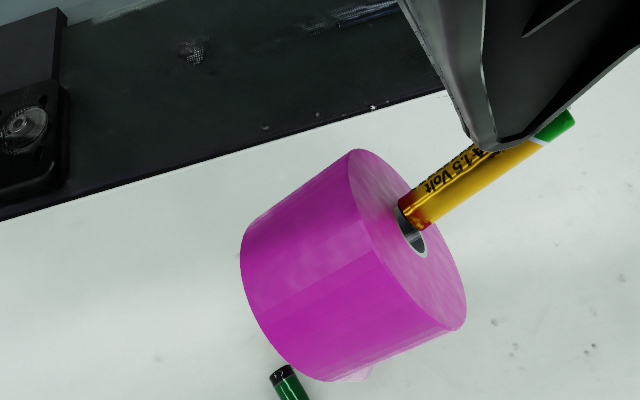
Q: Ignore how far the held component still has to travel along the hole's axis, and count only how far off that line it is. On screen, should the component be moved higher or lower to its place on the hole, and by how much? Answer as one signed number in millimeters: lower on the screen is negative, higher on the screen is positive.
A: -3.7 mm
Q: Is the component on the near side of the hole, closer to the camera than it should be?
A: No
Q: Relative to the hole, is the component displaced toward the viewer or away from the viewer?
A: Away from the viewer
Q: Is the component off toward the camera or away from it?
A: away
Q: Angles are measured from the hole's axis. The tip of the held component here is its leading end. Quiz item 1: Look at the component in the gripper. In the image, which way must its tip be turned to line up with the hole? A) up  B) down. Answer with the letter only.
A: A
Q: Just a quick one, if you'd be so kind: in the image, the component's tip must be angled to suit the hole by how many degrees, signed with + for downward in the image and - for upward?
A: -5°
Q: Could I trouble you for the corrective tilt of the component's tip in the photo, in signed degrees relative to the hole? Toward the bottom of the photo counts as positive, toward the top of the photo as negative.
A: -5°
